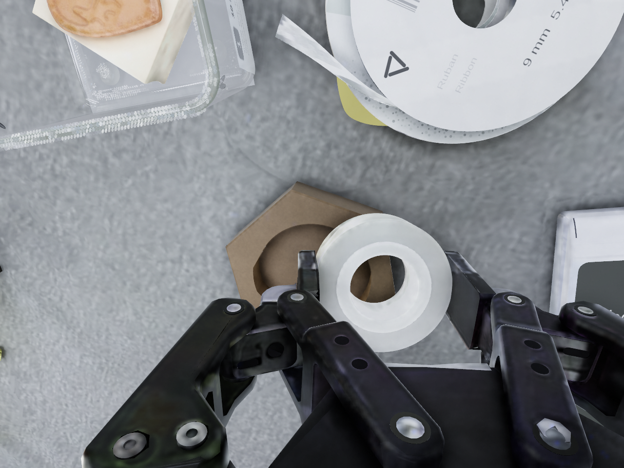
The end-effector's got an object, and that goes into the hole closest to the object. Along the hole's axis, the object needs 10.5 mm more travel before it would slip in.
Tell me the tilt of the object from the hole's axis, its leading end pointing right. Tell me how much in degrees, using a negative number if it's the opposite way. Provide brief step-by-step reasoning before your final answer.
Leading end at (372, 274)
10 mm back along its center line: (376, 280)
If it were straight, that would be at (372, 284)
The difference has a component of 3.3 px right
At about 2.48 px/mm, that's 3.3 / 2.48 = 1.3 mm
Its tail end leans asin(1.3 / 10) = 7° that way, so its leading end points left
Final answer: -7

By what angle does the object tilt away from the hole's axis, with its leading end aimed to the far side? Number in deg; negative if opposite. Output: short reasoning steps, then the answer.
Leading end at (372, 274)
10 mm back along its center line: (376, 280)
If it were straight, that would be at (372, 284)
The difference has a component of 4.1 px to the near side
At about 2.2 px/mm, that's 4.1 / 2.2 = 1.9 mm
Its tail end leans asin(1.9 / 10) = 11° that way, so its leading end points to the far side
Final answer: +11

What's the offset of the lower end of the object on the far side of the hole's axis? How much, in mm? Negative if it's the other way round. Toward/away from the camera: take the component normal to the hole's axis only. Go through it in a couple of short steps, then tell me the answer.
Leading end at (372, 274), hole at (311, 277)
Gap along the axis ≈ 10.5 mm
Pushed straight in, it lands at (371, 264)
Its miss has a component of 21.8 px to the near side
Scale that way ≈ 1.95 px/mm
Offset = 21.8 / 1.95 = 11.2 mm
Final answer: -11.2

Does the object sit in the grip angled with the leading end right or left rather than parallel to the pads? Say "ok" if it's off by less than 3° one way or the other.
ok

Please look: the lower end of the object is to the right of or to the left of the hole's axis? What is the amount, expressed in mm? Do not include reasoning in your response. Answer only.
Right, 27.0 mm

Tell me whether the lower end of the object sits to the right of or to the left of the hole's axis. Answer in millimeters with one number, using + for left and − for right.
-27.0

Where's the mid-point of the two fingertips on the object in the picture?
(375, 268)

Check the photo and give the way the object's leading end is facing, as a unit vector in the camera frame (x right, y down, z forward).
[-0.03, -0.18, 0.98]

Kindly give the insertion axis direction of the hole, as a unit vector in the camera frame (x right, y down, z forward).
[0.12, -0.34, 0.93]
